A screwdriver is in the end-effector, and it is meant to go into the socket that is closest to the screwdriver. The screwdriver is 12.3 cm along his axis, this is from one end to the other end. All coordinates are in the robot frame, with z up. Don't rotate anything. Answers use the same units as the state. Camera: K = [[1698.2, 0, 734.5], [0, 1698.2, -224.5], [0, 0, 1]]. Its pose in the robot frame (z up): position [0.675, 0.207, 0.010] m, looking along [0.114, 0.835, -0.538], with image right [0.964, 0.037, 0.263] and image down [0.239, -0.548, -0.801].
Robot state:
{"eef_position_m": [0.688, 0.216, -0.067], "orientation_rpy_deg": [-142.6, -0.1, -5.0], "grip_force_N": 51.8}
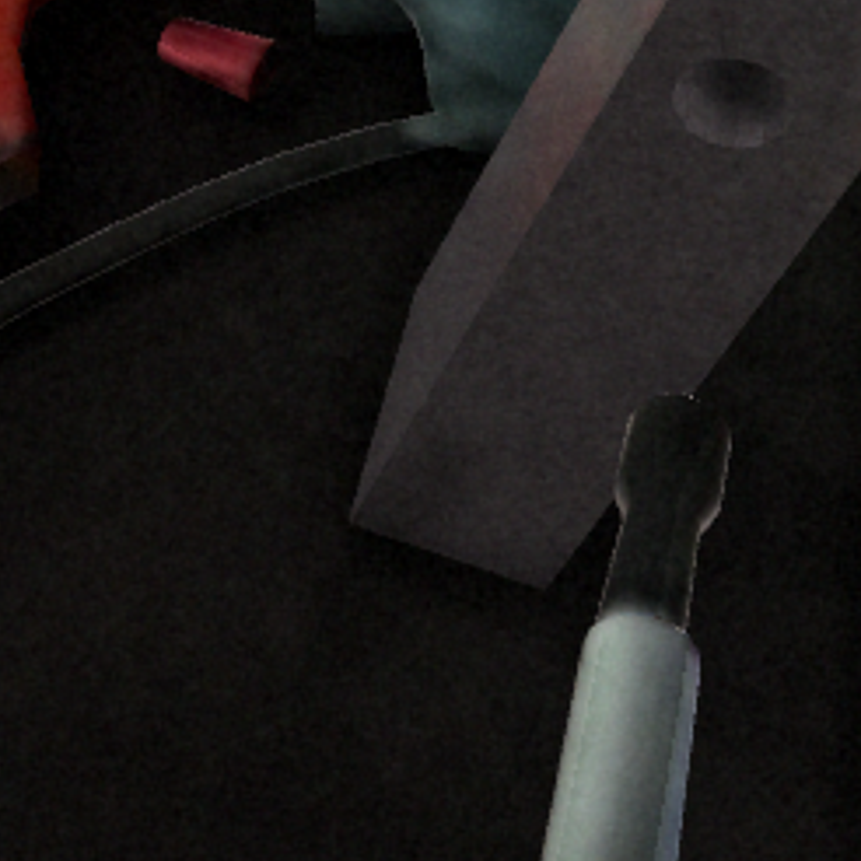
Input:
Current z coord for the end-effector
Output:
-0.067
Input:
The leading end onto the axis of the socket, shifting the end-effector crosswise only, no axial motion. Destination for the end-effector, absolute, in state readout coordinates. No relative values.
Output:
[0.689, 0.216, -0.067]
